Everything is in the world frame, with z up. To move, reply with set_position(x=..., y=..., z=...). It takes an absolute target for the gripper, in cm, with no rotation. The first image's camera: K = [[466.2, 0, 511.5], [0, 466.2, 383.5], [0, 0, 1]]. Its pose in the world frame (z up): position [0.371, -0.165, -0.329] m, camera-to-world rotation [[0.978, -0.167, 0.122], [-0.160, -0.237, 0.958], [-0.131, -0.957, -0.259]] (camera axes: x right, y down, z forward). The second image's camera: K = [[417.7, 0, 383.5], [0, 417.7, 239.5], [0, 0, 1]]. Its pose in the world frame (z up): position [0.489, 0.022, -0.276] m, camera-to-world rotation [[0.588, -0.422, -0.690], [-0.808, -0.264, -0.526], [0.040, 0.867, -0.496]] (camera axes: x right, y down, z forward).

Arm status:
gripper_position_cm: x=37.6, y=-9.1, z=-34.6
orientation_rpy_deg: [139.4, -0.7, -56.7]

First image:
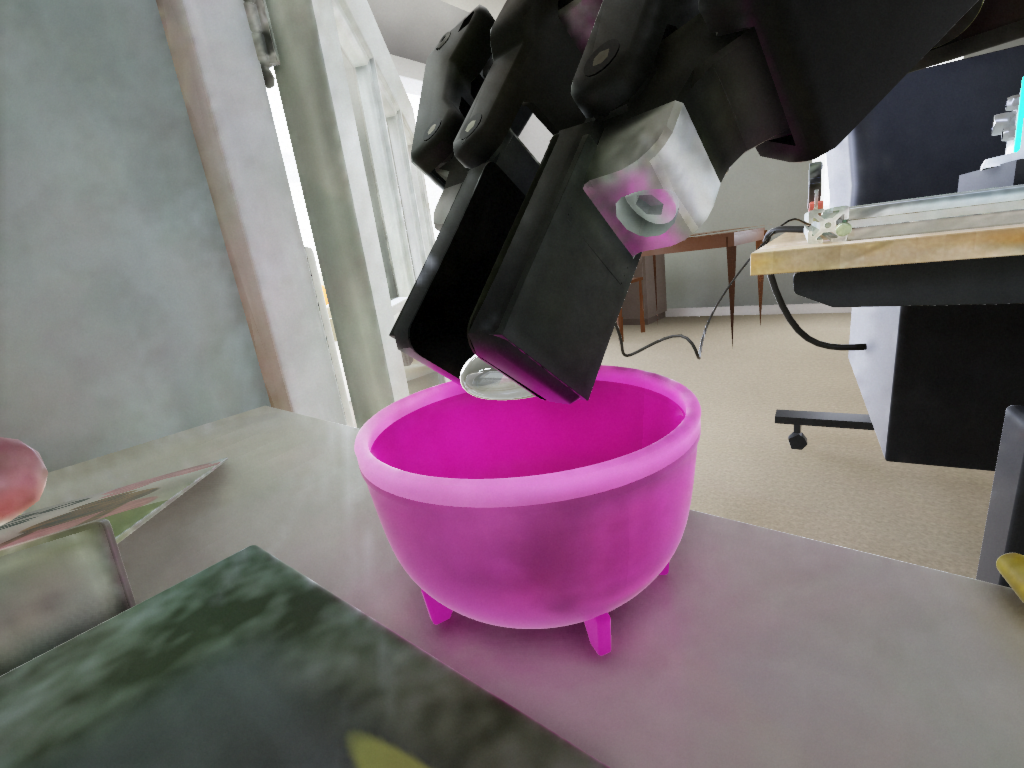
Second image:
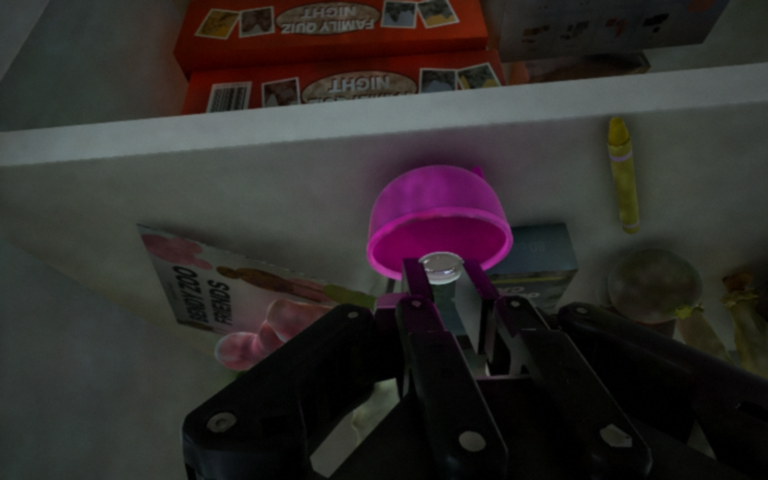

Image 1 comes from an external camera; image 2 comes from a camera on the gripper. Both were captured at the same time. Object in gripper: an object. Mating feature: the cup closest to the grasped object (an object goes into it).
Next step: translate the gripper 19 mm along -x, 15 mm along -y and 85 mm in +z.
set_position(x=35.7, y=-10.6, z=-26.1)

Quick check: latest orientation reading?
[139.4, -0.7, -56.7]

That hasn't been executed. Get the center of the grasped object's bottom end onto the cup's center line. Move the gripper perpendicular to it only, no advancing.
set_position(x=37.7, y=-9.1, z=-34.6)
